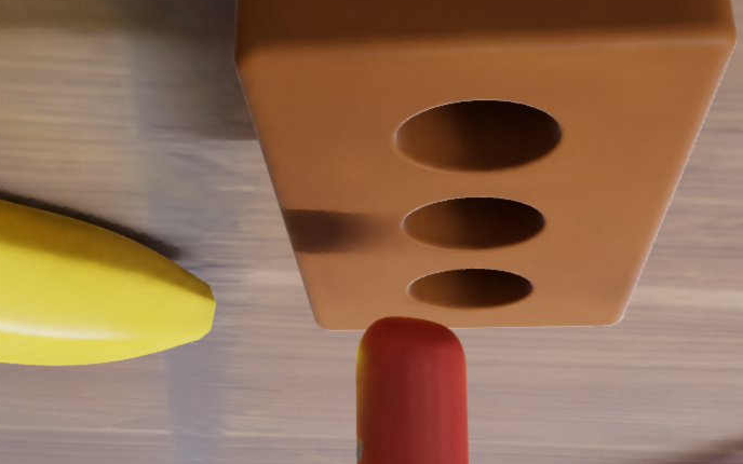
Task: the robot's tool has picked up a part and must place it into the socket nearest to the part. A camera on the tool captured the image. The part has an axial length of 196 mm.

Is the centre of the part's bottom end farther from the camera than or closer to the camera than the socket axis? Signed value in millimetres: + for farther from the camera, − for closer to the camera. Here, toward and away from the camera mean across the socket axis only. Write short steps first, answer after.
Leading end at [410, 322], socket at [472, 225]
Gap along the axis ≈ 13.8 mm
Pushed straight in, it lands at [407, 230]
Its miss has a component of 3.0 px farther from the camera
Scale that way ≈ 2.68 px/mm
Offset = 3.0 / 2.68 = 1.1 mm
Answer: 1.1

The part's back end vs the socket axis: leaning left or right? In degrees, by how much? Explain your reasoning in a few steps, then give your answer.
Leading end at [410, 322]
10 mm back along its center line: [405, 392]
If it were straight, that would be at [411, 393]
The difference has a component of 6.2 px left
At about 7.4 px/mm, that's 6.2 / 7.4 = 0.8 mm
Its back end leans asin(0.8 / 10) = 5° that way, so its leading end points right
Answer: left, 5 degrees

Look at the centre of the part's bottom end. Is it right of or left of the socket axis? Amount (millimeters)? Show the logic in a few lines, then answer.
Leading end at [410, 322], socket at [472, 225]
Gap along the axis ≈ 13.8 mm
Pushed straight in, it lands at [407, 230]
Its miss has a component of 65.0 px left
Scale that way ≈ 7.02 px/mm
Offset = 65.0 / 7.02 = 9.3 mm
Answer: left, 9.3 mm

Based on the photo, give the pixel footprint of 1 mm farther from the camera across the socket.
2.7
